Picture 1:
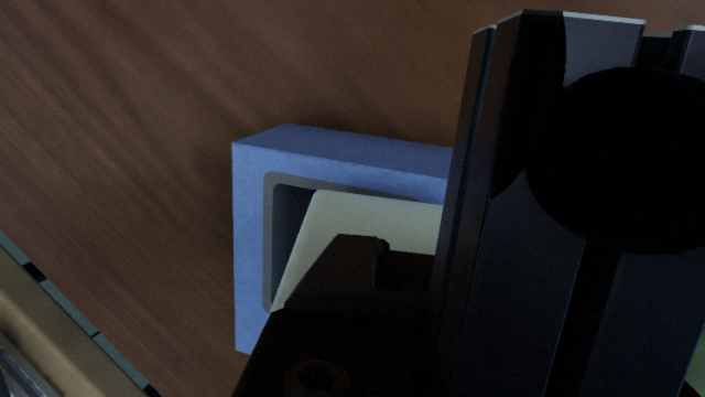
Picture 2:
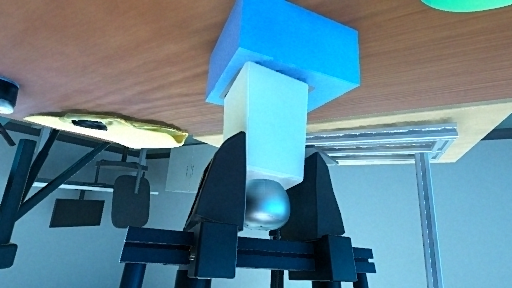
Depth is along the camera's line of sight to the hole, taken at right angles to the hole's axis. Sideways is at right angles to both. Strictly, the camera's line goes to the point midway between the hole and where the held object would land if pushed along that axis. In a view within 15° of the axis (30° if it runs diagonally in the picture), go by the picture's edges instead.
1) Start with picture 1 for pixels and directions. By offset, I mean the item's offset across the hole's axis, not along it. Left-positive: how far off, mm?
-9 mm
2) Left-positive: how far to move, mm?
9 mm
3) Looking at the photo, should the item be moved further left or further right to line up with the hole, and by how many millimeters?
Further left, 9 mm
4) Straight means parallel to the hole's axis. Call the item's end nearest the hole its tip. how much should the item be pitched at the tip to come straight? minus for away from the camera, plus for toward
+11°
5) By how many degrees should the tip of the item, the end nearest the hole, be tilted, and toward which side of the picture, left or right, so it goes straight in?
10° to the right
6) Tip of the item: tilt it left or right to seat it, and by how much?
Right by 10°
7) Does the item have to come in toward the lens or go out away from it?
out
